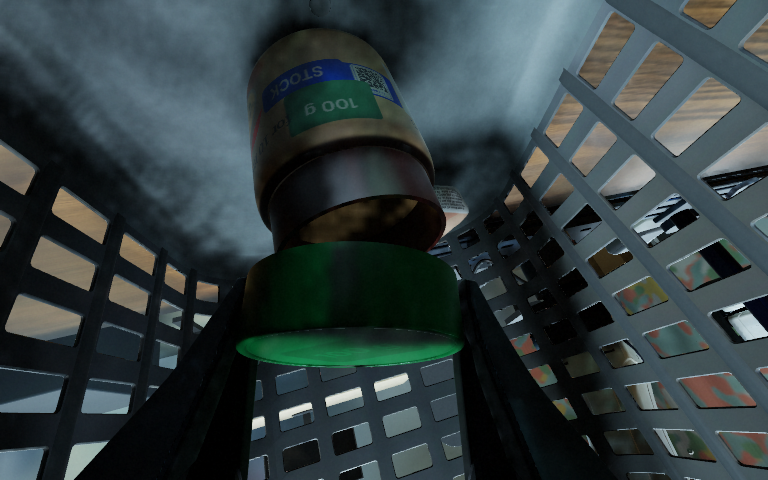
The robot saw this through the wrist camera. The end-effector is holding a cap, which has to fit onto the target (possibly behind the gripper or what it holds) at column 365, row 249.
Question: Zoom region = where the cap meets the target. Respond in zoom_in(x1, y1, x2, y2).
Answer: zoom_in(180, 80, 560, 460)
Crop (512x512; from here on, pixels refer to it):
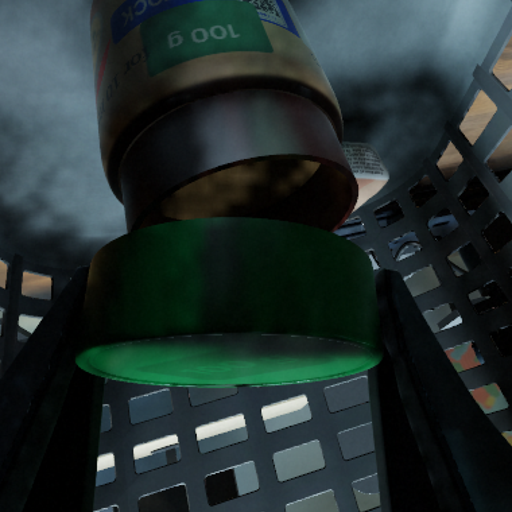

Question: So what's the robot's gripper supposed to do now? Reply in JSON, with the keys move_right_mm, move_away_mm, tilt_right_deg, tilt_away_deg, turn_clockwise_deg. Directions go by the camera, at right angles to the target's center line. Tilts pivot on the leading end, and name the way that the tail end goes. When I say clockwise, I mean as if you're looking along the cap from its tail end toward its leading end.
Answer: {"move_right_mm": 6.8, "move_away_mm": -3.0, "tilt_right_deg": 14, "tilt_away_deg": 1, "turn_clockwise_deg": 0}
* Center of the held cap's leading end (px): x=235, y=281
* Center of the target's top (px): x=249, y=228
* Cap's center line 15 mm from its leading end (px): x=234, y=343
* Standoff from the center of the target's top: 11.8 mm
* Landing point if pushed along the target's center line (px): x=225, y=240
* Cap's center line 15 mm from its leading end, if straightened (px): x=250, y=340
